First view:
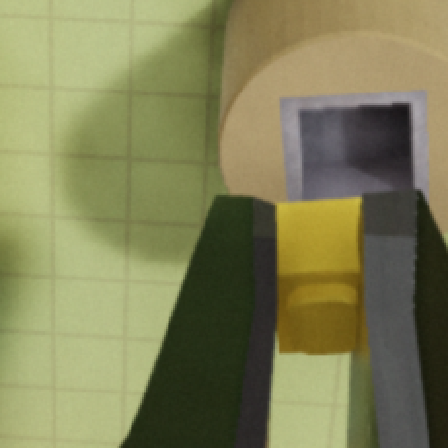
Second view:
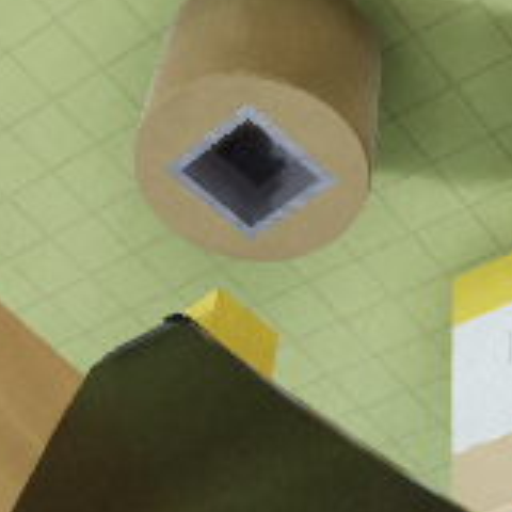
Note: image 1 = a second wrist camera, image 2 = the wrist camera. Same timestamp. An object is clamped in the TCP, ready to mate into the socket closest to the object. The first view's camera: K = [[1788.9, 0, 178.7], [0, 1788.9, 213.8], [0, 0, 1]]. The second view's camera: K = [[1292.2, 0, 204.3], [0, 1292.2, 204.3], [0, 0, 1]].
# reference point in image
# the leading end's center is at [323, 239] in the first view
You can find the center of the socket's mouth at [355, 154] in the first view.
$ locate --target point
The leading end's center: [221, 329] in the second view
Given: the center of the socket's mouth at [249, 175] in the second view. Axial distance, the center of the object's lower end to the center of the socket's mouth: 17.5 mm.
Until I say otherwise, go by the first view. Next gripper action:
Move the object 3.0 mm to the right and 3.7 mm away from the viewer. Then slide it straight in.
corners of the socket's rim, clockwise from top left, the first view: [294, 109], [412, 103], [414, 198], [302, 204]
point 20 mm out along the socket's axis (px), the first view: [362, 292]
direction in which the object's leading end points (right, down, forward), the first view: [0.06, -0.58, 0.81]
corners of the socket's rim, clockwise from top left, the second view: [179, 170], [248, 118], [320, 179], [250, 227]
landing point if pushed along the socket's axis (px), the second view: [244, 209]
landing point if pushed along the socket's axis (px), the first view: [321, 121]
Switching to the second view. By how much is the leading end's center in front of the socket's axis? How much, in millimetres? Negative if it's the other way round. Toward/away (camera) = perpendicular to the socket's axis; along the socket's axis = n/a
-4.7
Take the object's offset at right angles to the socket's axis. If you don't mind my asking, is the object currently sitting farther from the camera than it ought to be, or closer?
farther
